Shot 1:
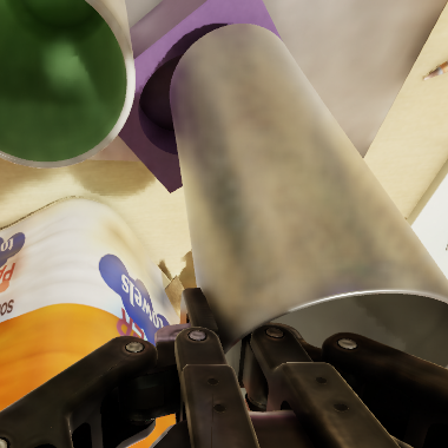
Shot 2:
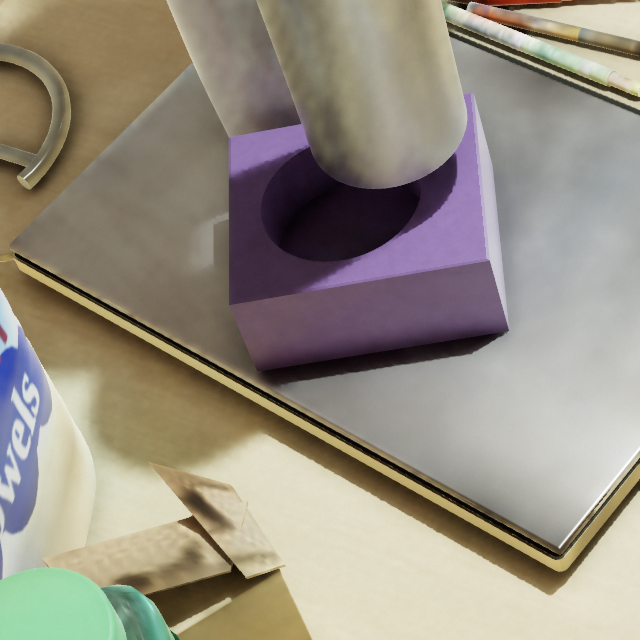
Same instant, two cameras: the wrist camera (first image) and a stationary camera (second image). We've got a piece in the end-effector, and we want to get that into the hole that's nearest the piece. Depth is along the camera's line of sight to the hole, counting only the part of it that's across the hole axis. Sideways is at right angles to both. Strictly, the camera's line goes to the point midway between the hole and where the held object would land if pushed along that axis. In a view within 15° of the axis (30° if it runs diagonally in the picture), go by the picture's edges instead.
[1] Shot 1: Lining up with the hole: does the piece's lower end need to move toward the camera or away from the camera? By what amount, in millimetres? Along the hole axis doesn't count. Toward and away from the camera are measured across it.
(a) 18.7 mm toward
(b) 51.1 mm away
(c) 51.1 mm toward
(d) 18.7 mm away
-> d
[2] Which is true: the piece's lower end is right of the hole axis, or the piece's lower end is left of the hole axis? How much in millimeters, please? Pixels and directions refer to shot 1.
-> 24.6 mm right
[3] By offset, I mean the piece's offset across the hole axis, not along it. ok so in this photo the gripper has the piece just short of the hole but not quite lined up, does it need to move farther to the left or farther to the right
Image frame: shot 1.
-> farther to the left
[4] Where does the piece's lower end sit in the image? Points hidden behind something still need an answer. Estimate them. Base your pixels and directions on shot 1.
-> (229, 87)
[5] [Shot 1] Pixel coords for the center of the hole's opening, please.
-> (193, 108)
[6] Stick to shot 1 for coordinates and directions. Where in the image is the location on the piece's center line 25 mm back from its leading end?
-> (236, 108)
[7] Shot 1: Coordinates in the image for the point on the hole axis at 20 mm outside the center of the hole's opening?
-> (197, 124)
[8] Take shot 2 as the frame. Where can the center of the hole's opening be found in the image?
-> (340, 197)
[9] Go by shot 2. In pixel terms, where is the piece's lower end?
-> (389, 130)
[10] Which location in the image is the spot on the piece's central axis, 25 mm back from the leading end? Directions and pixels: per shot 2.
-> (377, 92)
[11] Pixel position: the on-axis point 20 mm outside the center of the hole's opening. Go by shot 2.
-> (330, 168)
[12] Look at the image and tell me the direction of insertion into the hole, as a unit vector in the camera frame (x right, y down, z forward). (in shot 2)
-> [0.23, 0.61, 0.76]
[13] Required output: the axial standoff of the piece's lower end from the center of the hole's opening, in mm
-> 25.0
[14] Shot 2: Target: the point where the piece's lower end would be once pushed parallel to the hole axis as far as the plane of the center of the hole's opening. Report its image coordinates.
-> (400, 167)
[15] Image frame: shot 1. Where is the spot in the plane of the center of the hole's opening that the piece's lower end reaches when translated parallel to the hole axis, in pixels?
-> (222, 68)
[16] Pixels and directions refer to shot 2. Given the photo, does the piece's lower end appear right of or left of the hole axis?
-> right
